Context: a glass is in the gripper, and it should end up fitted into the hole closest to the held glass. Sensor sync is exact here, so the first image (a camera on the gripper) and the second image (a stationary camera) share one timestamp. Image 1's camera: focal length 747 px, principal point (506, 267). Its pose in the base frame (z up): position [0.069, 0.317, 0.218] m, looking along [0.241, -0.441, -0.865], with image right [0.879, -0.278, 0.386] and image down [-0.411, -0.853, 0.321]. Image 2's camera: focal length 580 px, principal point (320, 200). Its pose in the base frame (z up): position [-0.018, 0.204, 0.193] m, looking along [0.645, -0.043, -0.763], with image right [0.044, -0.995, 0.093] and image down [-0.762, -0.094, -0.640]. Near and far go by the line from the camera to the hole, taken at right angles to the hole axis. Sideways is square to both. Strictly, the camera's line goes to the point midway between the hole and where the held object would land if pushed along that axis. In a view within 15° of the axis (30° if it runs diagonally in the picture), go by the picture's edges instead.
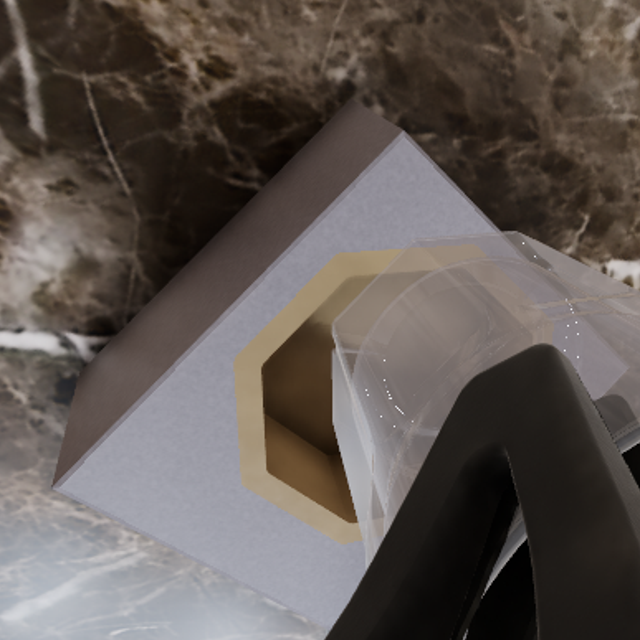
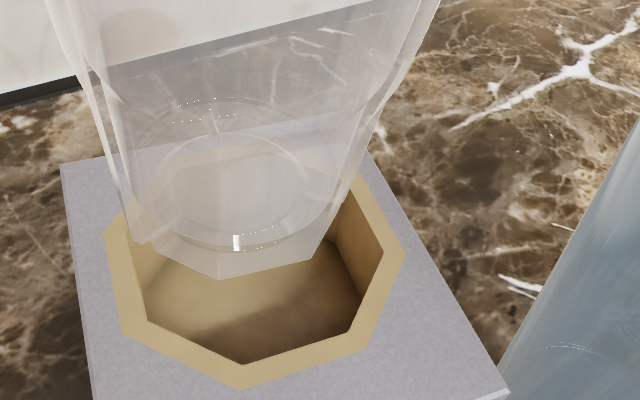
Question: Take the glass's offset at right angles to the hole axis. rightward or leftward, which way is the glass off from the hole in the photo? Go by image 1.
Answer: rightward
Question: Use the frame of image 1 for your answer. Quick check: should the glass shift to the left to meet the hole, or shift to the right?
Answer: It should shift to the left.
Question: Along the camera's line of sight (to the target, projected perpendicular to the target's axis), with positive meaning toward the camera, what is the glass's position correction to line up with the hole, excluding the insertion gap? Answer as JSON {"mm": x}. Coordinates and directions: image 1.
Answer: {"mm": -5.9}
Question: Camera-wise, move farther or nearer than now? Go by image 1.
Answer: Farther
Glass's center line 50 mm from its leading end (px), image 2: (241, 43)
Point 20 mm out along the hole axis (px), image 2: (257, 198)
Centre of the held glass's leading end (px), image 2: (233, 187)
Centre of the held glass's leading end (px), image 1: (457, 352)
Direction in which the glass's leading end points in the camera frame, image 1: [-0.42, -0.36, 0.83]
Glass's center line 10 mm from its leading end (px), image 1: (473, 371)
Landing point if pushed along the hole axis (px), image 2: (233, 198)
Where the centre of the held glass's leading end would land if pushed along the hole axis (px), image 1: (451, 344)
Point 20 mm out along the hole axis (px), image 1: (429, 441)
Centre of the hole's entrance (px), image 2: (256, 242)
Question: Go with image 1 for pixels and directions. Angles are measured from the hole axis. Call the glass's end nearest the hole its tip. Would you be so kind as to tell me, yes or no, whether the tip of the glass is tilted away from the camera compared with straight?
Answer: No
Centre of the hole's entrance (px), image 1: (405, 399)
